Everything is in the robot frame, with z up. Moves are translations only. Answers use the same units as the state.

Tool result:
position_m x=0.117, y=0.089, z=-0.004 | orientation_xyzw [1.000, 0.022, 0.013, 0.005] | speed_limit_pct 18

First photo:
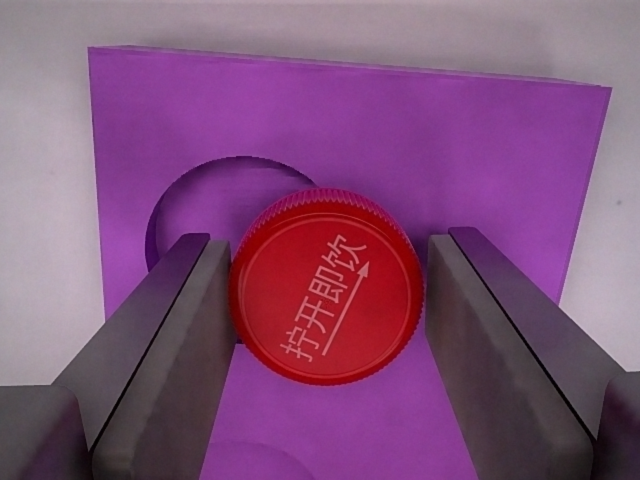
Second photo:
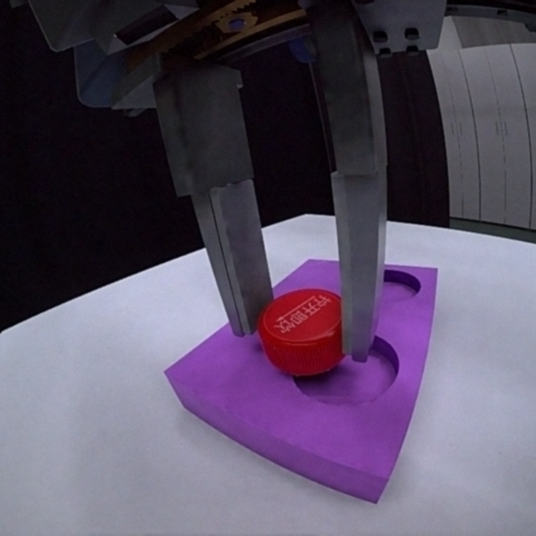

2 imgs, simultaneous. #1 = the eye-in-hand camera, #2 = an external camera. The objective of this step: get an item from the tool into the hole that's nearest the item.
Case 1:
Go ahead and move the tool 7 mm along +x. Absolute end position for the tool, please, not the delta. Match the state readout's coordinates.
x=0.124, y=0.089, z=-0.004
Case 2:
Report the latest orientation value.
[1.000, 0.022, 0.013, 0.005]
